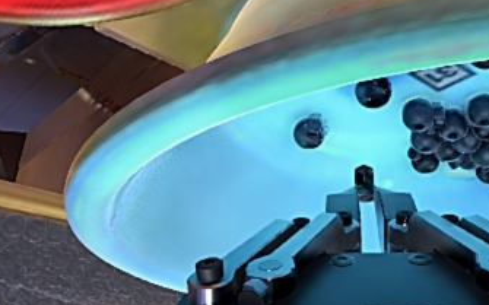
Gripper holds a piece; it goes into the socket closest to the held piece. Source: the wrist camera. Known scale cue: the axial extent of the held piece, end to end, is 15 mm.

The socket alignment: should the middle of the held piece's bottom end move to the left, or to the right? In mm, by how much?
right, 6.1 mm
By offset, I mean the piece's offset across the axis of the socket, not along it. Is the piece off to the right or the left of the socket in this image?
The left
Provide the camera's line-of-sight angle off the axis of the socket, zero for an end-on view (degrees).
60°
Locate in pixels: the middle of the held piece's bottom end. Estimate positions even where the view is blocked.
[363, 165]
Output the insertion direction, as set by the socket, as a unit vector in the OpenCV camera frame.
[-0.02, -0.89, 0.46]
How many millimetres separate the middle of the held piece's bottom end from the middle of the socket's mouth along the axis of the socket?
36.3 mm
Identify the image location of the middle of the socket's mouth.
[374, 103]
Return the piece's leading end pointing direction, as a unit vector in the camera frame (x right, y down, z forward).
[-0.02, -0.85, 0.52]
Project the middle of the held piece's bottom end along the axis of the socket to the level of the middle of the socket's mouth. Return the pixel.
[360, 94]
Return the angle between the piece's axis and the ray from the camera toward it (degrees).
63°
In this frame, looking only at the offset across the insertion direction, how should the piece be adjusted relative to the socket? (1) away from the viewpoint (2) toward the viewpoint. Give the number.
1
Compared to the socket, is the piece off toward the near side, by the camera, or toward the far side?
Toward the near side, 9.1 mm.
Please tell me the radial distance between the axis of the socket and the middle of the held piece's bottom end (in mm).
11.0 mm
